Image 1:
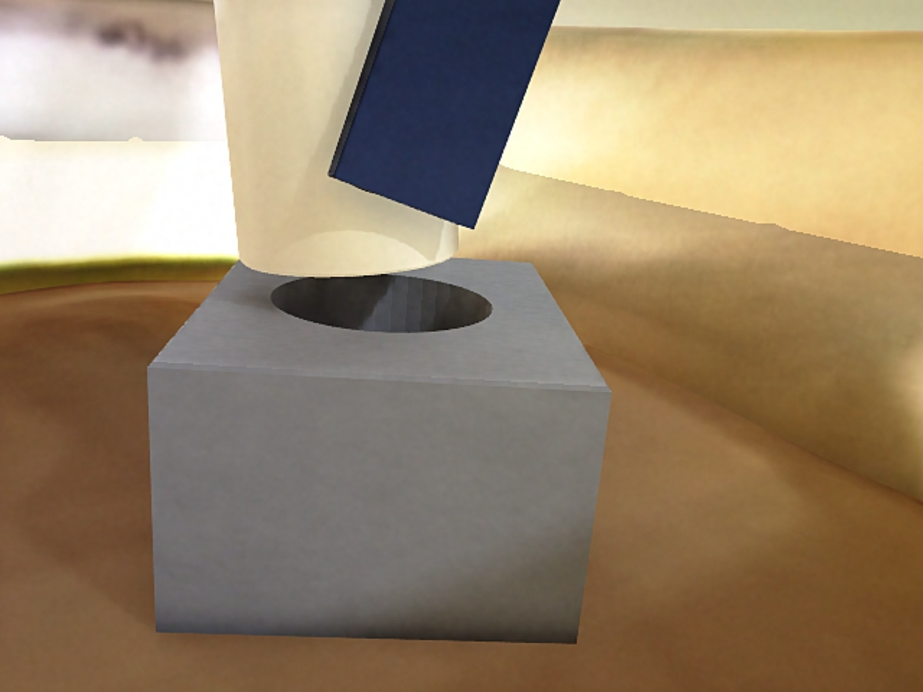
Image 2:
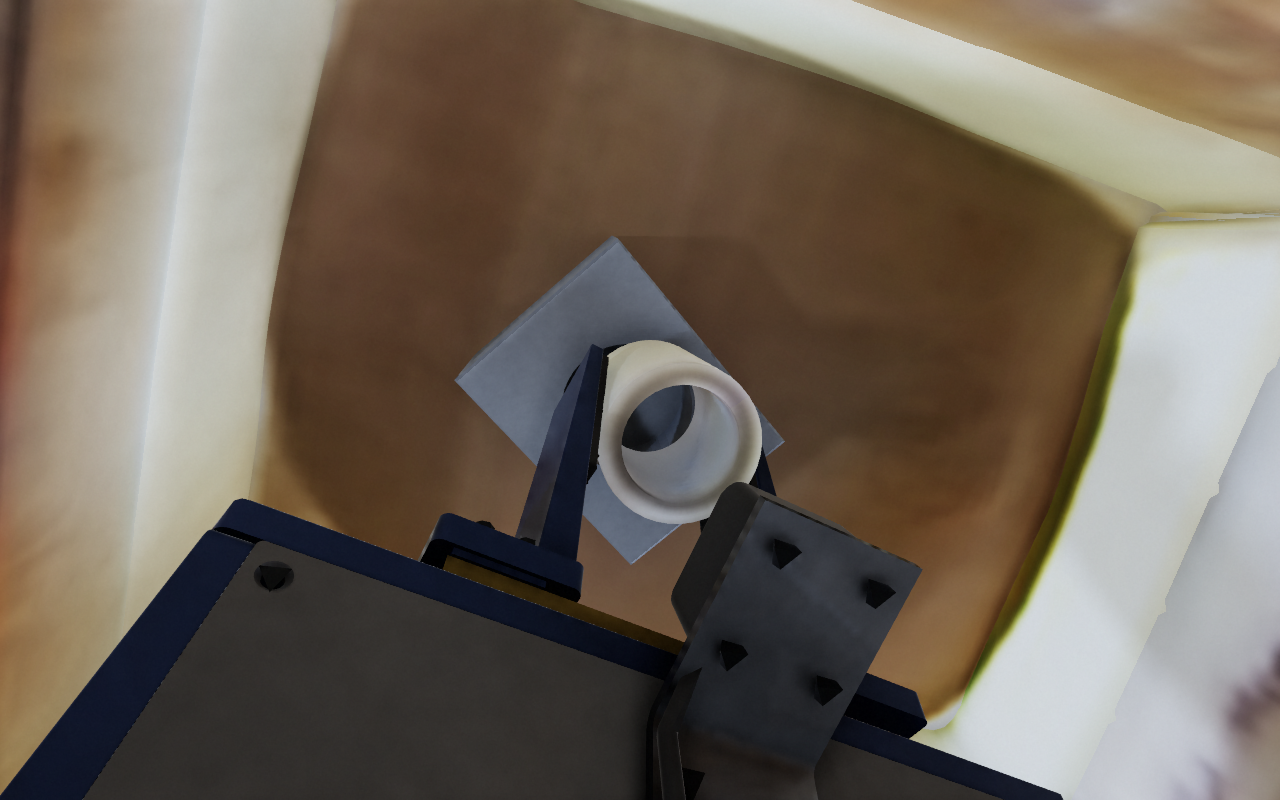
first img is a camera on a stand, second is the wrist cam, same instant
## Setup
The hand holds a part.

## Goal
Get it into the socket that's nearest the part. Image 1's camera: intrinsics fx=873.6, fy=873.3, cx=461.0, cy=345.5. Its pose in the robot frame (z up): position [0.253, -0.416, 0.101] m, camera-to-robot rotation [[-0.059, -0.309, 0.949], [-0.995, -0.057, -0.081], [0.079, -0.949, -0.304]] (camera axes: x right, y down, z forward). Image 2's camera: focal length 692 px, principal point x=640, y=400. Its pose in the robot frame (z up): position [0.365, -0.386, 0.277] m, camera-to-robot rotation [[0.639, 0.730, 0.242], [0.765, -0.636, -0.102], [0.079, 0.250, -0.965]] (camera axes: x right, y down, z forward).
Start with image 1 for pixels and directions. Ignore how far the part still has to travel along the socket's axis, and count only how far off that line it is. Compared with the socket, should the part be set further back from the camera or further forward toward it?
Further forward
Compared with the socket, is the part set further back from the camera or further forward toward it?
Further back
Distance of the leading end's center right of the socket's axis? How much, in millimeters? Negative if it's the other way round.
-6.7
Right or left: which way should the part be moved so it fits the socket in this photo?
right
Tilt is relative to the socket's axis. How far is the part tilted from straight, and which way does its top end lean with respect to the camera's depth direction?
1.6 degrees, top end away from the camera
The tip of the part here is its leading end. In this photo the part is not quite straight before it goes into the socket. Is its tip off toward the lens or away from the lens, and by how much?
Toward the lens, 1.6°
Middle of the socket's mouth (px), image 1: x=382, y=299
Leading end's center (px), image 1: x=350, y=254
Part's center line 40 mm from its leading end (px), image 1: x=337, y=37
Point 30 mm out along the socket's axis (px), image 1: x=391, y=143
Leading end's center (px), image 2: x=648, y=405
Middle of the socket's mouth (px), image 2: x=627, y=408
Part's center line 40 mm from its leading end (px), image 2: x=676, y=437
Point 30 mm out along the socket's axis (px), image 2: x=633, y=435
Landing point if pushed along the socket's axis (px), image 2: x=646, y=399
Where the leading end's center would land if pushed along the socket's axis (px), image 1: x=348, y=295
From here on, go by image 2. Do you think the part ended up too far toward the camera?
Yes
